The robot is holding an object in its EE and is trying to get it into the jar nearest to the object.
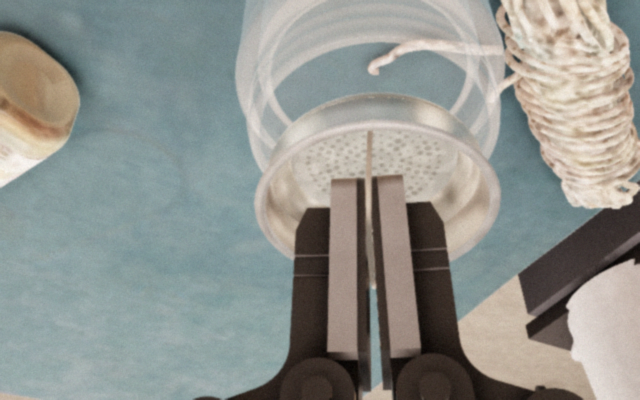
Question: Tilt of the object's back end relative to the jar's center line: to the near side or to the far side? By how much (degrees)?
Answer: 1° to the far side
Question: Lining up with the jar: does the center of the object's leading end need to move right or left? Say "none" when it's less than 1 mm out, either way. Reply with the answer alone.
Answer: none
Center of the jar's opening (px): [373, 140]
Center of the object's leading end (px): [373, 161]
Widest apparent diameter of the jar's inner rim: 232 px
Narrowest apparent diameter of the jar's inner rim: 169 px
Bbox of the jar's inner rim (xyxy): [258, 44, 490, 214]
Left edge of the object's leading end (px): [280, 168]
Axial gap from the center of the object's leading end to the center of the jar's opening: 6.3 mm
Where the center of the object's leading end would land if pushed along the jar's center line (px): [371, 142]
